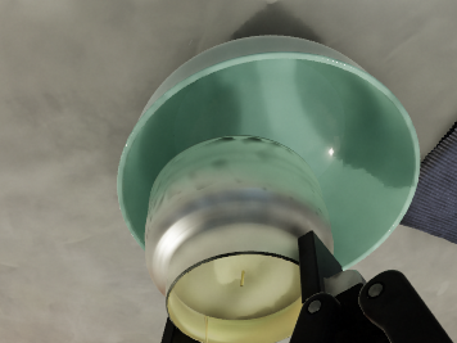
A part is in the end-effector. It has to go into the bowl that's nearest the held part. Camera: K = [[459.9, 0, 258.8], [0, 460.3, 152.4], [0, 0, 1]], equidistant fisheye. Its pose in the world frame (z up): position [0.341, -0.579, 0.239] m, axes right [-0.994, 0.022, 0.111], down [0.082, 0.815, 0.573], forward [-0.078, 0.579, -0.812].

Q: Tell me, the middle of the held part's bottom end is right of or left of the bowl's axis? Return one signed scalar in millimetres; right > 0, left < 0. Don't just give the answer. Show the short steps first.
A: Leading end at [235, 206], bowl at [274, 198]
Gap along the axis ≈ 4.8 mm
Pushed straight in, it lands at [234, 199]
Its miss has a component of 38.9 px left
Scale that way ≈ 2.08 px/mm
Offset = 38.9 / 2.08 = 18.7 mm
Answer: -18.7
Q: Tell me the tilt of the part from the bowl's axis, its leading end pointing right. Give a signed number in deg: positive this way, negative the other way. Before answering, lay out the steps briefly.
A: Leading end at [235, 206]
50 mm back along its center line: [242, 287]
If it were straight, that would be at [245, 290]
The difference has a component of 1.6 px left
At about 2.56 px/mm, that's 1.6 / 2.56 = 0.6 mm
Its rear end leans asin(0.6 / 50) = 1° that way, so its leading end points right
Answer: 1
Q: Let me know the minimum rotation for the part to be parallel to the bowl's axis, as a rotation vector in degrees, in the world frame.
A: [-2, -1, 0]
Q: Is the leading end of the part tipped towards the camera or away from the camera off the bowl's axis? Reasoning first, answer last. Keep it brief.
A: Leading end at [235, 206]
50 mm back along its center line: [242, 287]
If it were straight, that would be at [245, 290]
The difference has a component of 3.0 px towards the camera
At about 1.56 px/mm, that's 3.0 / 1.56 = 1.9 mm
Its rear end leans asin(1.9 / 50) = 2° that way, so its leading end points away from the camera
Answer: Away
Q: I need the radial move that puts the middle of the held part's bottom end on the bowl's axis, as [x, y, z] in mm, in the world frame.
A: [-18.9, 1.5, 0.0]
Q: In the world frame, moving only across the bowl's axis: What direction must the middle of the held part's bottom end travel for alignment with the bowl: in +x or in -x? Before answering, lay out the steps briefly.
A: Move right ≈ 18.7 mm, along [-1.00, -0.09, 0.00]
Move away from the camera ≈ 3.2 mm, along [-0.09, 1.00, 0.00]
x: 18.7 × -1.0 + 3.2 × -0.09 = -19.0 mm
Answer: -x
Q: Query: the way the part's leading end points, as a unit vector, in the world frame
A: [-0.02, 0.04, -1.00]
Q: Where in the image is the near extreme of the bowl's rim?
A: [257, 60]
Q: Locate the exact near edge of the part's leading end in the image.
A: [222, 134]
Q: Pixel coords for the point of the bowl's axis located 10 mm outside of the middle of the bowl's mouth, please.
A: [277, 212]
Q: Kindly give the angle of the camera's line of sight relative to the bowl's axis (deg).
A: 42 degrees
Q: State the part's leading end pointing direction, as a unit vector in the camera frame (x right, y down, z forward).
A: [-0.09, -0.54, 0.83]
